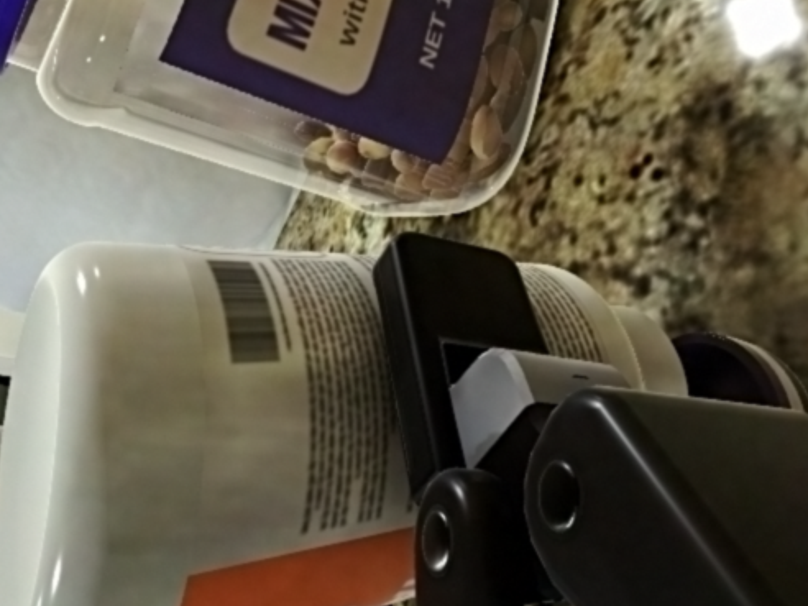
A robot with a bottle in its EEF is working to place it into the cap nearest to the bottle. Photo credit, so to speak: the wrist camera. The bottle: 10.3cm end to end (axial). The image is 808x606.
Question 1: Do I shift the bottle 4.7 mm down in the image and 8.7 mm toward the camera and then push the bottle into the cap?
Not yet. Tilt the bottle's rear end 11 degrees up in the image and 2 degrees away from the camera, pivoting on its leading end. Then make that move, and push it straight in.
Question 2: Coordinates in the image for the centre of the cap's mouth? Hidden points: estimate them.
(694, 430)
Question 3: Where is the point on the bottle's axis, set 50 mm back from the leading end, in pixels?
(411, 413)
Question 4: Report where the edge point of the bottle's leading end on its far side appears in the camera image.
(560, 382)
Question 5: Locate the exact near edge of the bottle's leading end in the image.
(688, 402)
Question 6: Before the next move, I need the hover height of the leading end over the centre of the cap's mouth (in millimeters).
13.9 mm
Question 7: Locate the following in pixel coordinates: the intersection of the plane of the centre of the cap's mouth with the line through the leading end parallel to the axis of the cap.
(663, 400)
